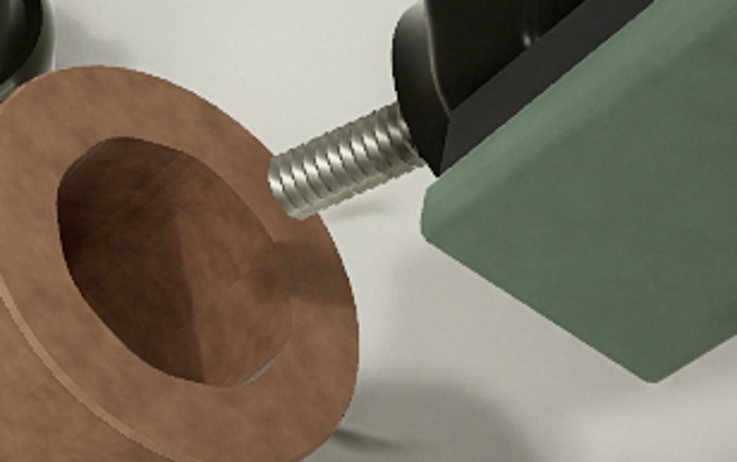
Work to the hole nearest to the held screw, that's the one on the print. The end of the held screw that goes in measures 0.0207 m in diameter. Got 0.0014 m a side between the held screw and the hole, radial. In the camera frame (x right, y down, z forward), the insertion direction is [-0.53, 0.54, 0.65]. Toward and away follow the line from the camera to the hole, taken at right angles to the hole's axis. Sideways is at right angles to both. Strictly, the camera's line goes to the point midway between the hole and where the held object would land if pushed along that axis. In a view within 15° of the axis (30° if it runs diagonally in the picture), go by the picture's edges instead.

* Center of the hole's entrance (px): (175, 260)
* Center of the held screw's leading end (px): (291, 186)
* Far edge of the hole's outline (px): (245, 200)
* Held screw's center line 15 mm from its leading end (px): (439, 120)
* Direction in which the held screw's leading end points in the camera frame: [-0.72, 0.38, 0.58]
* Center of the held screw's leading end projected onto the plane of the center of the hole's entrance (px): (201, 263)
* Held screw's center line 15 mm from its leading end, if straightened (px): (404, 88)

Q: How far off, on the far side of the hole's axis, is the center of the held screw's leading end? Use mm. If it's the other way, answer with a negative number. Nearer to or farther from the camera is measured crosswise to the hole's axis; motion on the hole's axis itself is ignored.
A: +2.2

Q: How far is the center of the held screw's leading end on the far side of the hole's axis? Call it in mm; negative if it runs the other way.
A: +2.2

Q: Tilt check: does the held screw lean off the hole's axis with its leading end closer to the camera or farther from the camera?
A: Closer

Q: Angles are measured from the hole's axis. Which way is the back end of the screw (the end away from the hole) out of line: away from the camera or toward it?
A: Away from the camera

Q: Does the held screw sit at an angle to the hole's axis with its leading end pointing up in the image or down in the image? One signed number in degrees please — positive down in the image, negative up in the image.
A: -14

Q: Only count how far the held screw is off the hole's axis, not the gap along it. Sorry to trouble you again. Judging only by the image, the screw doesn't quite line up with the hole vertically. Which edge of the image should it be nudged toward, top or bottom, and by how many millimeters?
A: Top, 1.6 mm

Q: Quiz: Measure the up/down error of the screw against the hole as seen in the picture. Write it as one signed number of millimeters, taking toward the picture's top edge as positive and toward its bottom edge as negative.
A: -1.6 mm
